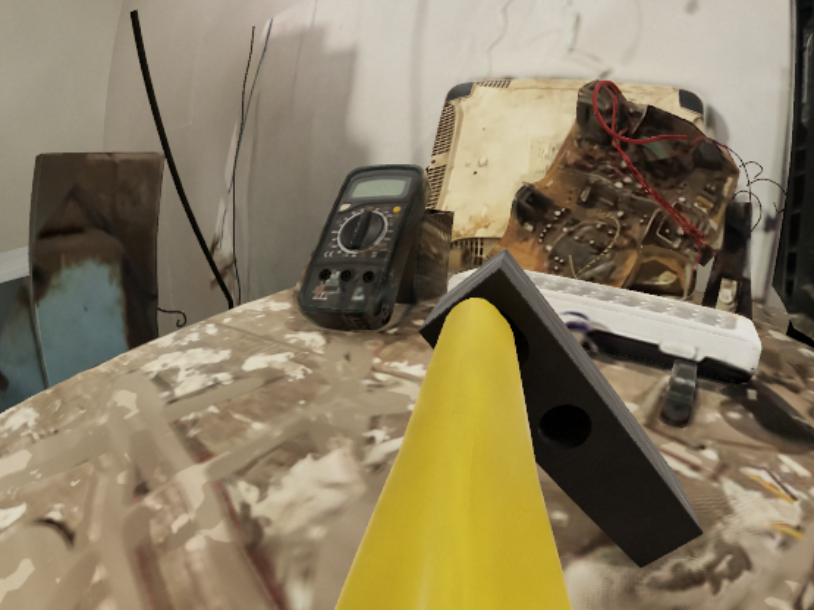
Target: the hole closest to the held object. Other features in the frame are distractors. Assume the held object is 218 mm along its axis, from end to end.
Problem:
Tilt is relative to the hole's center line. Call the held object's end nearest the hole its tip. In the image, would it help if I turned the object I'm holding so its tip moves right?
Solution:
Yes
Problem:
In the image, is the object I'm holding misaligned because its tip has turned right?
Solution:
No
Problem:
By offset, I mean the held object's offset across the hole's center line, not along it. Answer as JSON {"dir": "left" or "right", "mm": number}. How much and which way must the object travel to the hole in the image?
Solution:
{"dir": "right", "mm": 3.9}
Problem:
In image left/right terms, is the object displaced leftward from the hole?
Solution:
Yes
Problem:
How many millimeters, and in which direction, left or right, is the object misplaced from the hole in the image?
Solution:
3.9 mm, left
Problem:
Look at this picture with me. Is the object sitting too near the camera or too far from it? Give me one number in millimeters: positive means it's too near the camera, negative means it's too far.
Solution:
+3.9 mm
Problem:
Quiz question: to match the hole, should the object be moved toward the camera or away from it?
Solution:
Away from it
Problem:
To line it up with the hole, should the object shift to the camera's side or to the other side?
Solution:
the other side
